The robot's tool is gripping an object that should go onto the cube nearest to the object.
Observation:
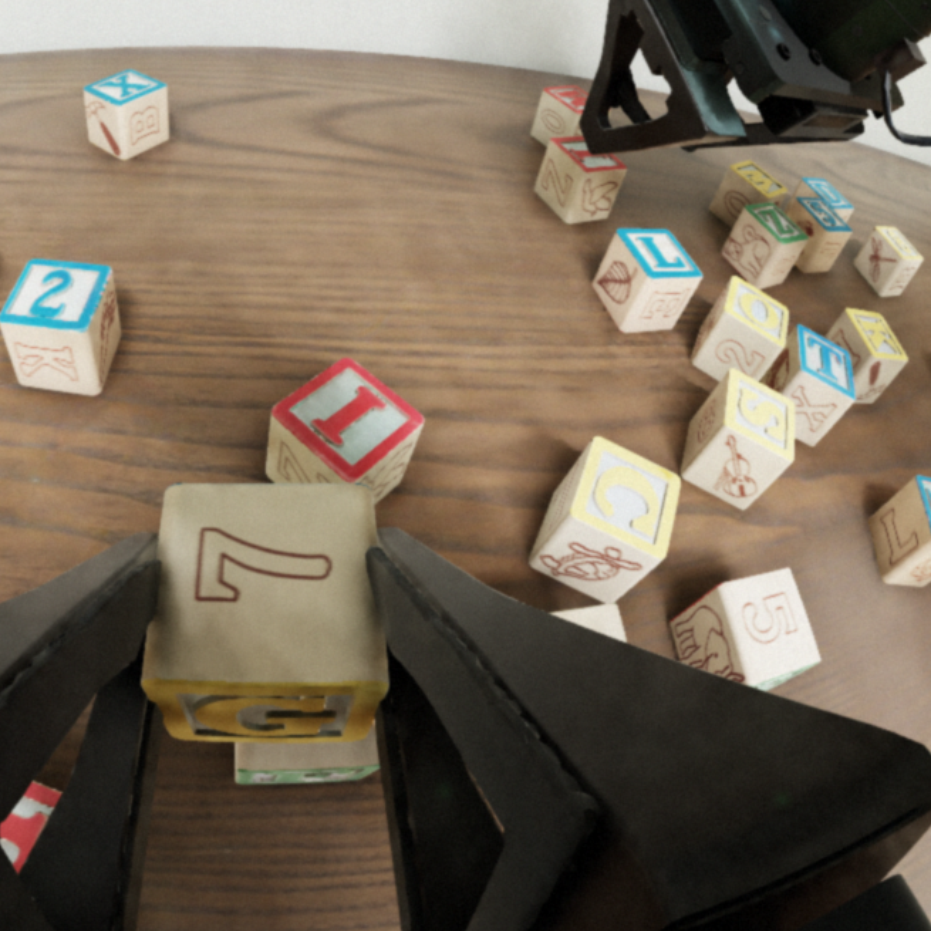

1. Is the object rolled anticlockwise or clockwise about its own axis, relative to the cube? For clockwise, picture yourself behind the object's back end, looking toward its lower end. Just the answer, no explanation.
clockwise
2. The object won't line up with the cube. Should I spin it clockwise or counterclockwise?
Spin it 2° counterclockwise.
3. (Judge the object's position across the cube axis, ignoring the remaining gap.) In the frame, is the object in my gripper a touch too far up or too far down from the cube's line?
up
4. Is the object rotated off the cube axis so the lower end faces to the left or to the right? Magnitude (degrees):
4° right
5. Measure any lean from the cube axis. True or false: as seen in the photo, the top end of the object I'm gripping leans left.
True
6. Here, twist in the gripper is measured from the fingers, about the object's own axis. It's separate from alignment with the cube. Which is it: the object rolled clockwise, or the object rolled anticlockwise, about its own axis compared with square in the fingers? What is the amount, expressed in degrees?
1° clockwise
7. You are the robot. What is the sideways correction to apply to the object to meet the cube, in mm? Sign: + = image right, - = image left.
+10 mm
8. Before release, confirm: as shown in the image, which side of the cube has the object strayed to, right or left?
Left
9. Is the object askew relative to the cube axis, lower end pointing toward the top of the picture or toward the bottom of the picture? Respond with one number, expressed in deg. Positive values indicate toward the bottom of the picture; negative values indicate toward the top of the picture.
5
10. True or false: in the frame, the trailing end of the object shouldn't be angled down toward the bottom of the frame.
False
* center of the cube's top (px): [310, 699]
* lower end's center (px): [270, 657]
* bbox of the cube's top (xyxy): [238, 629, 385, 771]
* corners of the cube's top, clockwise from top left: [238, 632], [373, 629], [385, 765], [239, 771]
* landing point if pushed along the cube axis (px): [262, 693]
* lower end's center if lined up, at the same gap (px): [328, 664]
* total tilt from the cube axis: 6°
